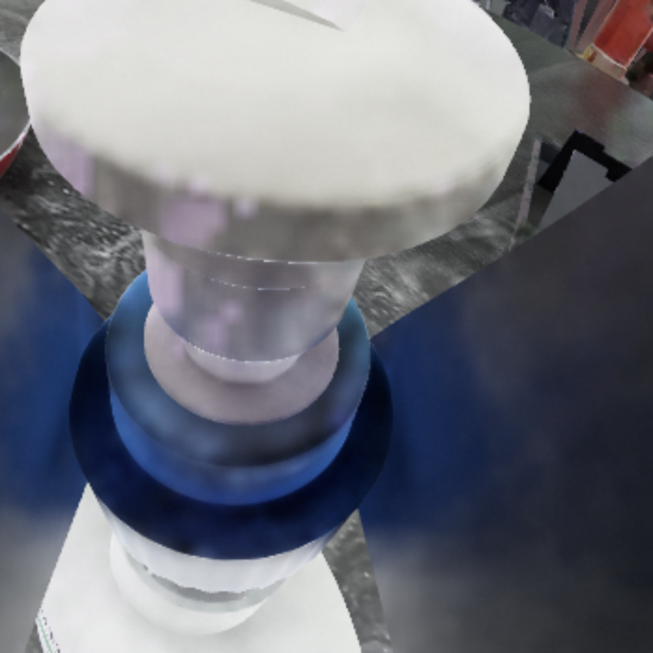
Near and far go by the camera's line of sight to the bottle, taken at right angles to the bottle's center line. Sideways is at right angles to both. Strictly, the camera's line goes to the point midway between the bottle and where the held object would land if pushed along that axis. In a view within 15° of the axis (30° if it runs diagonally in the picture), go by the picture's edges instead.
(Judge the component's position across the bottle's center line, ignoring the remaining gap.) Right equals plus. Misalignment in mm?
-1.7 mm
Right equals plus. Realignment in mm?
1.7 mm
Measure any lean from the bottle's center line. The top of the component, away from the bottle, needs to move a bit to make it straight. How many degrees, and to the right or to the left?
6° to the right
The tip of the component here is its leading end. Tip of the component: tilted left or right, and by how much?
Right by 6°
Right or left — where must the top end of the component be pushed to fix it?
It must be pushed to the right.
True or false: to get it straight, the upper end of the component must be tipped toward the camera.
False
